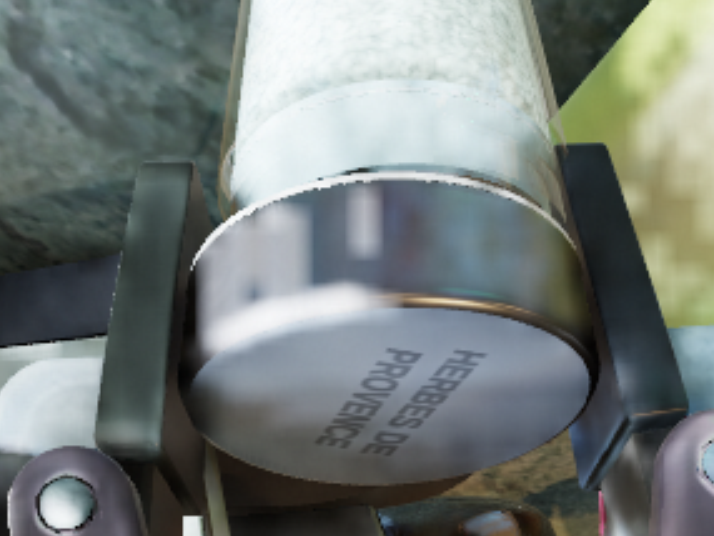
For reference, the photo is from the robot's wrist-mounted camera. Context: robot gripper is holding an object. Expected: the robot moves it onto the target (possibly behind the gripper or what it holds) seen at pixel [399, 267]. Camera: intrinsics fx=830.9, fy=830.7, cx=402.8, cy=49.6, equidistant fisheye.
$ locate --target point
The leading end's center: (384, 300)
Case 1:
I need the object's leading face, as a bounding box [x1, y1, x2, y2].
[188, 168, 579, 390]
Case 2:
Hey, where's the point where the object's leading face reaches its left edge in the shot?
(190, 306)
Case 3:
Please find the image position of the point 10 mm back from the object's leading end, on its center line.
(388, 377)
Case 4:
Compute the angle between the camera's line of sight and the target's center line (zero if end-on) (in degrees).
58.0
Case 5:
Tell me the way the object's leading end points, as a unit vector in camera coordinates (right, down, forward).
[-0.05, -0.63, 0.77]
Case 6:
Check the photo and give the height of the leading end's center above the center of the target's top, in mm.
4.3
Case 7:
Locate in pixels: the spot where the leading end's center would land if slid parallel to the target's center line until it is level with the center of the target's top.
(383, 269)
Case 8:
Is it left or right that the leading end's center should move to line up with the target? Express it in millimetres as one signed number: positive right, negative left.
+2.0
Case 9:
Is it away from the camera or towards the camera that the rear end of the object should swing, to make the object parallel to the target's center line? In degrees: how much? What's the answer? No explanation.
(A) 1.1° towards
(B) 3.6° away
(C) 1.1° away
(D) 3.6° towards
B
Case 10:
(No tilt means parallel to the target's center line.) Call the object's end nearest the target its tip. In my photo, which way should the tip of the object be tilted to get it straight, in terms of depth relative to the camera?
Toward the camera
